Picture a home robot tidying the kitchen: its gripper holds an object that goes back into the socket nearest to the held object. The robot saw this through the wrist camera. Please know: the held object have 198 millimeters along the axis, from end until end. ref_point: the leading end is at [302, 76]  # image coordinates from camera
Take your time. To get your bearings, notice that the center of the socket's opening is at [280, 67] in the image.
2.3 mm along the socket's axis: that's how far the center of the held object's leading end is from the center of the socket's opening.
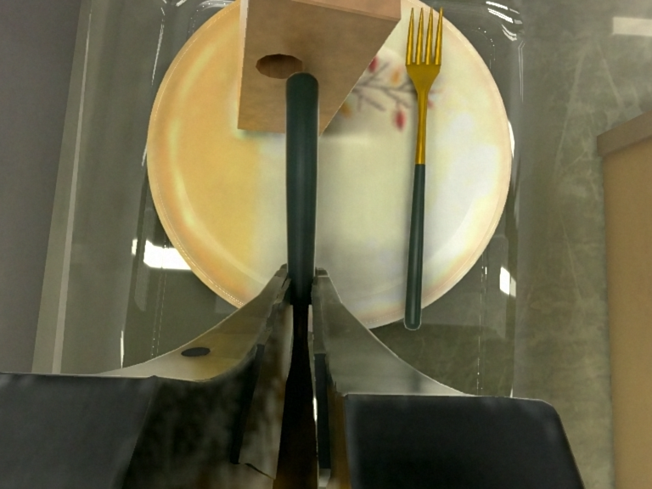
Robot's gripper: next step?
Tilt the object's back end 3 deg further from the camera, pivoting on its leading end. Move the object 8.6 mm to the left. Then push it straight in.
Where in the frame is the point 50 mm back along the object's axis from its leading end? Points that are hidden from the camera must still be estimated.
[301, 198]
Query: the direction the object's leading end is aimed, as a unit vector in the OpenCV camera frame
[0.00, -0.99, 0.14]
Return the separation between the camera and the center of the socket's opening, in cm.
15.6 cm
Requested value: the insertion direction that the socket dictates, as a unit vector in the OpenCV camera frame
[-0.01, -1.00, 0.08]
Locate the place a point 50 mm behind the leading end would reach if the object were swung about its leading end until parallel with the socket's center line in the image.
[303, 200]
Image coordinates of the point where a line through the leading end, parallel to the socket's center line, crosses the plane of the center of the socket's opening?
[302, 70]
